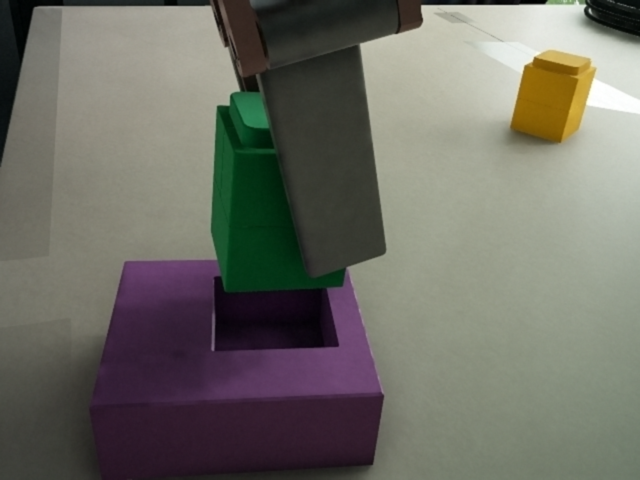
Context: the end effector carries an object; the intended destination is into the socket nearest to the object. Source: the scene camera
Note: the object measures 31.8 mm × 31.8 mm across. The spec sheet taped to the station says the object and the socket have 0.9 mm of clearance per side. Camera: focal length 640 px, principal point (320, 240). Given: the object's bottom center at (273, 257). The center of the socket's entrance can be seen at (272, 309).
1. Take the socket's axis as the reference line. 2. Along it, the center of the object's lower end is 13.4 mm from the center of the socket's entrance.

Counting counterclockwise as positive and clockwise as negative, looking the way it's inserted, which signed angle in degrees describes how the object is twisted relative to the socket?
8°
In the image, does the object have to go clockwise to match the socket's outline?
Yes.
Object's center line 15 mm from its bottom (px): (278, 210)
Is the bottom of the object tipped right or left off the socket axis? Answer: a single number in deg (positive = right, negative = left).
-4
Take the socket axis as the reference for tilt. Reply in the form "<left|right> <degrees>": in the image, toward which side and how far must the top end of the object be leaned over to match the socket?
left 4
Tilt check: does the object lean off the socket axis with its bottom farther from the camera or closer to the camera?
Closer
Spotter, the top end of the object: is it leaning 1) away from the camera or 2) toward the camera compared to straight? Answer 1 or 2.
1
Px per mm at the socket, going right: 3.5
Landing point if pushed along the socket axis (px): (272, 295)
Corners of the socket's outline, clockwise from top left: (213, 276), (323, 274), (339, 346), (211, 351)
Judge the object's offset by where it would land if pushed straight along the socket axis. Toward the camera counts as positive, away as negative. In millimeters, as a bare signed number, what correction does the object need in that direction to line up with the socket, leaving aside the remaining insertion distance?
6.4
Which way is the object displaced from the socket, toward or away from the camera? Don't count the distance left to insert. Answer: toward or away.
away
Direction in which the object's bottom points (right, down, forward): [-0.13, 0.86, 0.50]
